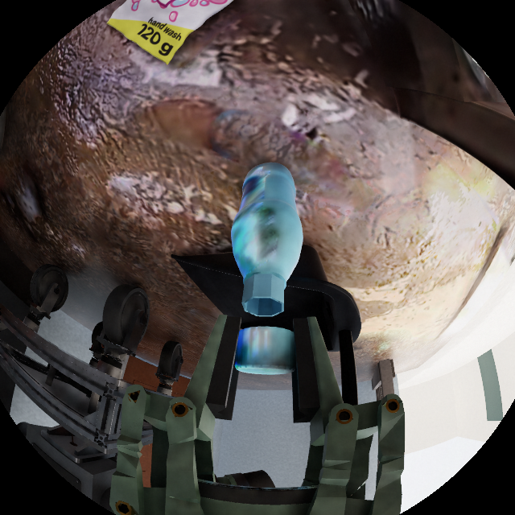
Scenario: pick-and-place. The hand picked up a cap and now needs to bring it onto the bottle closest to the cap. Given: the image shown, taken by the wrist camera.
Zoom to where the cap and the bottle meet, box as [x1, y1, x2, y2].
[210, 270, 350, 410]
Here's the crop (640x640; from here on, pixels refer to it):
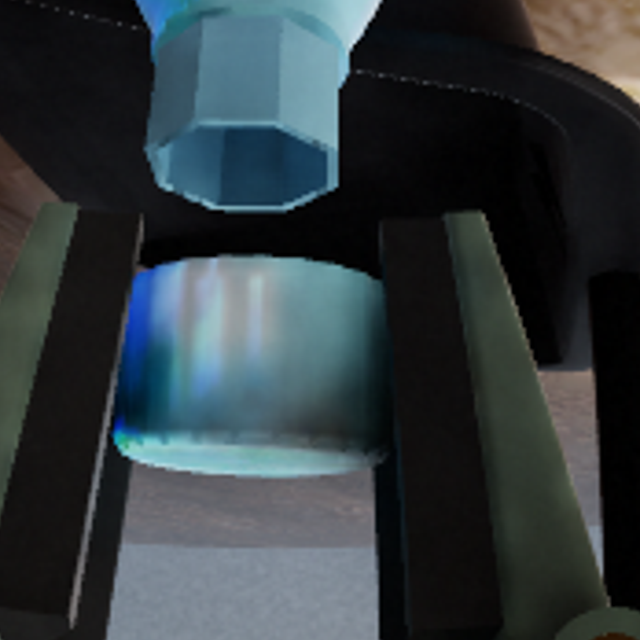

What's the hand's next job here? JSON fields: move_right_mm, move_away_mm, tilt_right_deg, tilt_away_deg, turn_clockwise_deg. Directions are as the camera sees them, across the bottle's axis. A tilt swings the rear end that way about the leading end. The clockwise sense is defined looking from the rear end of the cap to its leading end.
{"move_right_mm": -2.8, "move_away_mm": 3.4, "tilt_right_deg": -1, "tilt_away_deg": -4, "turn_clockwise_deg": 0}

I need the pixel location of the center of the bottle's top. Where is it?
(243, 169)

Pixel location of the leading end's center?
(258, 299)

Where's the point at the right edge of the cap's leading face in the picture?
(392, 302)

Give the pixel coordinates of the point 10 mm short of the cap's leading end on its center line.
(254, 380)

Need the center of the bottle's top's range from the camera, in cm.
12.3 cm

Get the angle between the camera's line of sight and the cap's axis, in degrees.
72.9

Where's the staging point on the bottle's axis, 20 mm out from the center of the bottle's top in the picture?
(233, 311)

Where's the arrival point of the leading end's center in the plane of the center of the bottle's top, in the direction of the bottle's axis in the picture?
(266, 157)
